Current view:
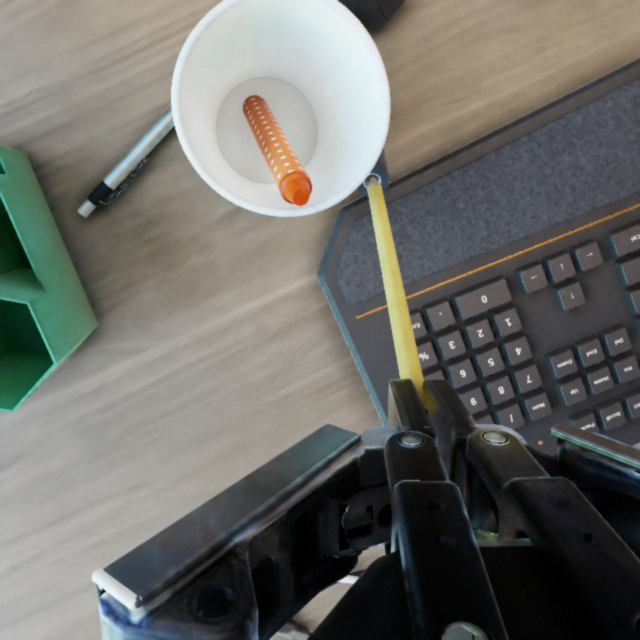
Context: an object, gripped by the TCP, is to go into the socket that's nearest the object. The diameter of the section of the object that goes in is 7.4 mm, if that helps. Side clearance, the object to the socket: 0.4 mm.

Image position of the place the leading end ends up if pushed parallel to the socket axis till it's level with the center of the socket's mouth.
(371, 168)

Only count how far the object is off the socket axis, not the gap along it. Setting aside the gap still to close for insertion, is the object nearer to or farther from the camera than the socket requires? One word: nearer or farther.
nearer

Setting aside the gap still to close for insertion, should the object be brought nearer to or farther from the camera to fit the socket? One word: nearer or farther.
farther

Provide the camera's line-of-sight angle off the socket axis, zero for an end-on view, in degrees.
31.5°

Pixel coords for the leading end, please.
(371, 174)

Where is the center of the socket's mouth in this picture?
(372, 181)

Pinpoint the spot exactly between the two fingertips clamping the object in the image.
(415, 406)

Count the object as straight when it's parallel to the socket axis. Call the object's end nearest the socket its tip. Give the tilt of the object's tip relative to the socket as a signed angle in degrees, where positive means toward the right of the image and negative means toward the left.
-1.6°

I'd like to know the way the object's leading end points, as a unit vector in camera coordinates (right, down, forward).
[-0.02, -0.65, 0.76]

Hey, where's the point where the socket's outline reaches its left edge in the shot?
(364, 182)

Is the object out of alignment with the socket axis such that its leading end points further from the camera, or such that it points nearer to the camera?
further

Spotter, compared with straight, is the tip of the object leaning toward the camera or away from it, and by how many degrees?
Away from the camera, 4.1°

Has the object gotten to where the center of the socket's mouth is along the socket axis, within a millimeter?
no

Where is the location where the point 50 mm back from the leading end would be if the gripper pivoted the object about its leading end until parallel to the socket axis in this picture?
(379, 232)

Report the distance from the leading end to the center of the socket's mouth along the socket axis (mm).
6 mm

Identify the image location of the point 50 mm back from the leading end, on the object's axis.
(381, 225)

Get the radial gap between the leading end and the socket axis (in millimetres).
8 mm
